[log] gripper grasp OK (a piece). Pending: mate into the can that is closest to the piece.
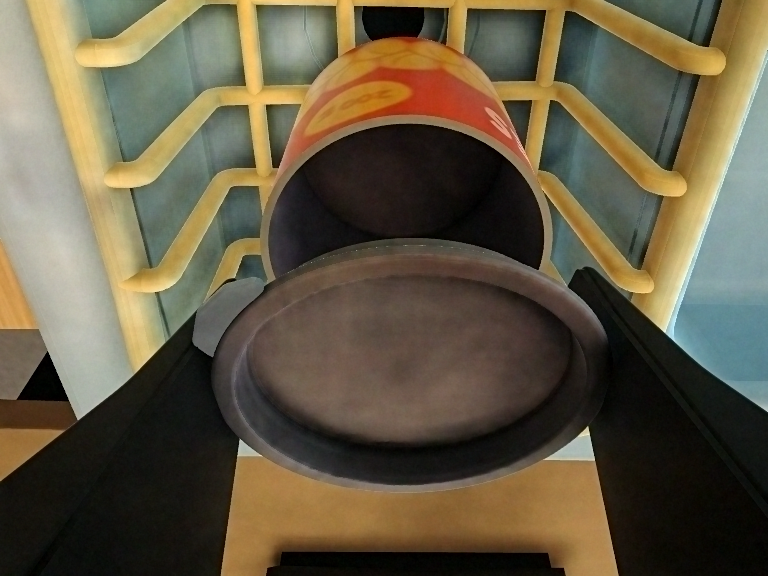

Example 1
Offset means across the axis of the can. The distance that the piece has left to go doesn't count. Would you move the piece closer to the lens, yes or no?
Yes

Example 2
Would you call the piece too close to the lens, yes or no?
No

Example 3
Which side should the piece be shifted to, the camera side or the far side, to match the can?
The camera side, 3 mm.

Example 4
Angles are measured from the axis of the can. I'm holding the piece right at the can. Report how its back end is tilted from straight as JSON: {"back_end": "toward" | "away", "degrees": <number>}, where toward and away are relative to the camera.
{"back_end": "away", "degrees": 8}

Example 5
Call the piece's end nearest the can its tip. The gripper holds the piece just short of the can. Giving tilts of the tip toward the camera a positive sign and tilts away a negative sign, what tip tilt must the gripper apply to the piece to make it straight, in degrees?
-8°

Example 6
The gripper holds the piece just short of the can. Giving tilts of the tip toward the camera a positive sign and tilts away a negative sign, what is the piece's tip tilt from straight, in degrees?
+8°
